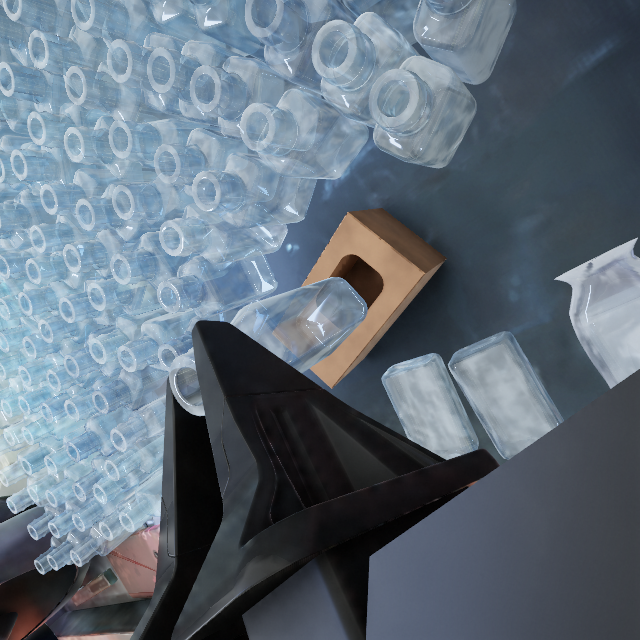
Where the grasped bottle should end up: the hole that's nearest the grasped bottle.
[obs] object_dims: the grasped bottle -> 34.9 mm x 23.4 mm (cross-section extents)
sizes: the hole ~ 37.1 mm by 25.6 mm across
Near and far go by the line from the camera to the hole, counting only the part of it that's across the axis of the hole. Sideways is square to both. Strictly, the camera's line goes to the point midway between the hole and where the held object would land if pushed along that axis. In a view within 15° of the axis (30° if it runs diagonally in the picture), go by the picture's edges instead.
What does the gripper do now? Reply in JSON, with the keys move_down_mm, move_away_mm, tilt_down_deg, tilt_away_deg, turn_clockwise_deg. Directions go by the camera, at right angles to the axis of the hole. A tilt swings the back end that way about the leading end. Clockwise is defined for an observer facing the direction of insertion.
{"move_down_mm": -5.5, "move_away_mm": 1.8, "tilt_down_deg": 2, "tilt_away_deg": -2, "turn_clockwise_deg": -6}

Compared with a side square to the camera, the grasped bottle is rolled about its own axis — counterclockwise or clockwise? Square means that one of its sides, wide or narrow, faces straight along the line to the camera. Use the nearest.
Counterclockwise

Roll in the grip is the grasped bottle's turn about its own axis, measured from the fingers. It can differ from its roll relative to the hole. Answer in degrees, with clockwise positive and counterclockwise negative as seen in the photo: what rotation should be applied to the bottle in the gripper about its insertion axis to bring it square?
-4°
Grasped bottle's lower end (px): [333, 315]
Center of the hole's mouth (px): [348, 293]
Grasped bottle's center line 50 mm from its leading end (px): [261, 351]
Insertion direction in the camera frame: [0.47, -0.27, 0.84]
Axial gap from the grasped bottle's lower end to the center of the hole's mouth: 26.3 mm
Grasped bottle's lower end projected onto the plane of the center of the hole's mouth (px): [356, 301]
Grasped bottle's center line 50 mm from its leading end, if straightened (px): [267, 355]
